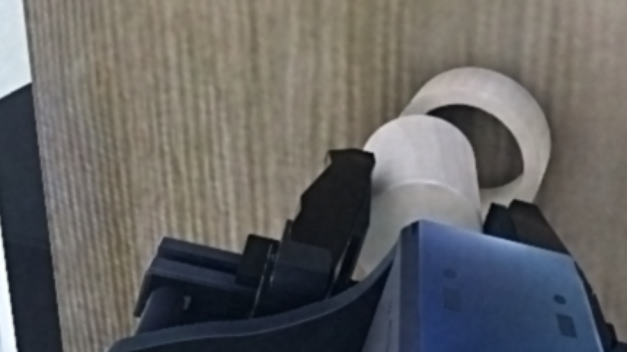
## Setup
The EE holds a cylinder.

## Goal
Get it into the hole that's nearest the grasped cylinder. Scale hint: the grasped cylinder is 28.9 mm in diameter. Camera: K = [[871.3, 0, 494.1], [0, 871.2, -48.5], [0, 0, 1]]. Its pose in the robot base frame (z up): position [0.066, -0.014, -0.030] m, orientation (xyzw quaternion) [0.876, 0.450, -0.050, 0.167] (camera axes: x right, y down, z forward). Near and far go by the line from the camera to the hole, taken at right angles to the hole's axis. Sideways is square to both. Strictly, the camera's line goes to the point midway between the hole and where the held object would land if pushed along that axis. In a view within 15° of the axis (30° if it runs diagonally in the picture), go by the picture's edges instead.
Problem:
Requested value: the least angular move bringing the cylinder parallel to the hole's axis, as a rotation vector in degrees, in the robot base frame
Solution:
[13, -13, 0]

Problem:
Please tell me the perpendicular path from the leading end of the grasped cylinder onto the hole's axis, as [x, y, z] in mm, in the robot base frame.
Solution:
[7.7, 5.7, 0.0]

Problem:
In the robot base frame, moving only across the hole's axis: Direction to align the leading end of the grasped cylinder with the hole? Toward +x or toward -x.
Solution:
+x

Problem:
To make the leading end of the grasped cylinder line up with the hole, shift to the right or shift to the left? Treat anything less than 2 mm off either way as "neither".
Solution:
Right

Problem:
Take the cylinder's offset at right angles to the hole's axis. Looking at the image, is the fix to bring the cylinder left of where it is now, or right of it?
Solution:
The fix is to bring it right.

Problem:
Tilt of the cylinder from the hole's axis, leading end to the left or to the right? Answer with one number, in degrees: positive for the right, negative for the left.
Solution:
-17

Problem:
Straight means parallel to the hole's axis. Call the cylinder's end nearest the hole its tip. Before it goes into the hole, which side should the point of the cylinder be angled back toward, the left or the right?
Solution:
It should be angled back toward the right.

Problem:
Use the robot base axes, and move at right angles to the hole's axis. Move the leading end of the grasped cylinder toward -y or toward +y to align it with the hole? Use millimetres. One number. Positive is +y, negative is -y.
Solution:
5.7

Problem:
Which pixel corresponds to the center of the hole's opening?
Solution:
[463, 161]

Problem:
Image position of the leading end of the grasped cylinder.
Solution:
[417, 166]

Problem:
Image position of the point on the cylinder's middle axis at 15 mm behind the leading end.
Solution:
[417, 199]

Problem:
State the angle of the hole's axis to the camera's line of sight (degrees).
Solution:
32

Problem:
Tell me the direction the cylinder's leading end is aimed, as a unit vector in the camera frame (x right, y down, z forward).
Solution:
[-0.09, -0.29, 0.95]

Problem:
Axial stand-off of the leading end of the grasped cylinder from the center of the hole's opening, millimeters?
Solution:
9.6 mm
